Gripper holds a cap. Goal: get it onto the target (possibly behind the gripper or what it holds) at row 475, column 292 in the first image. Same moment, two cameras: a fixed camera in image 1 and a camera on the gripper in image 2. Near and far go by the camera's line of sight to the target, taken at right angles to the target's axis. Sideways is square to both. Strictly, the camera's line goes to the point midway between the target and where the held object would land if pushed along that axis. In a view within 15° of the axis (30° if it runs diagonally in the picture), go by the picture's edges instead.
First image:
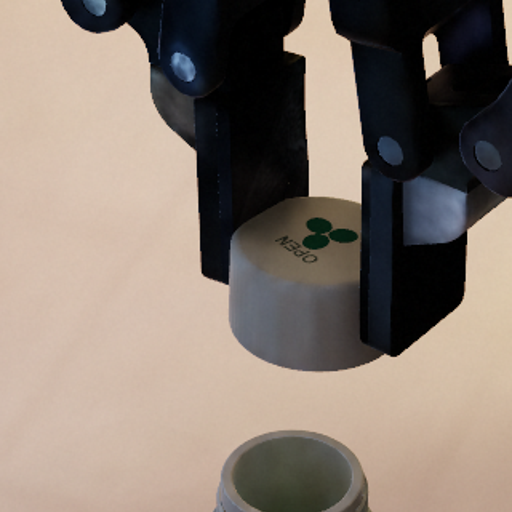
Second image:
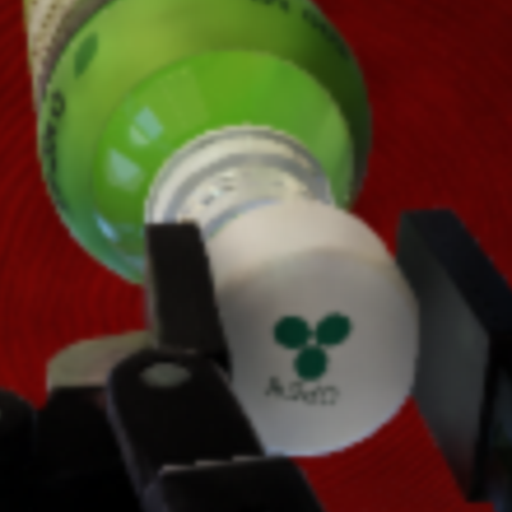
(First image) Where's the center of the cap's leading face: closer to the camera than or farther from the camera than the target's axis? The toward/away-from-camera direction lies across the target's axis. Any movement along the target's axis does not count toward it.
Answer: Farther
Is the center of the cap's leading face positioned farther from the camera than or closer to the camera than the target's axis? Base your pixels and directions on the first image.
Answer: Farther
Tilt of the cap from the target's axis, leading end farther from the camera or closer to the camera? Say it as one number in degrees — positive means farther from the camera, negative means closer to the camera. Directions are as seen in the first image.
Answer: -5.4
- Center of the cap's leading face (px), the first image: (316, 325)
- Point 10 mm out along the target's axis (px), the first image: (292, 432)
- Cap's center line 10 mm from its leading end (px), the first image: (318, 276)
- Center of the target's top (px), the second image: (261, 269)
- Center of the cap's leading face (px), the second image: (289, 302)
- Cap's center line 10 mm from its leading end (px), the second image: (301, 332)
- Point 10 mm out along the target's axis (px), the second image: (274, 299)
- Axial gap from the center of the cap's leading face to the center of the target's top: 27.2 mm
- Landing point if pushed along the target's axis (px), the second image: (253, 218)
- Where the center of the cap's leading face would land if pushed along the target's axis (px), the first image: (315, 444)
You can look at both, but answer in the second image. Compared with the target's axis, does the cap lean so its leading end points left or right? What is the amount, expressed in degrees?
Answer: 0.3° right
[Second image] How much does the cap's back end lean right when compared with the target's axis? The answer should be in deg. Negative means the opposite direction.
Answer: -0.3
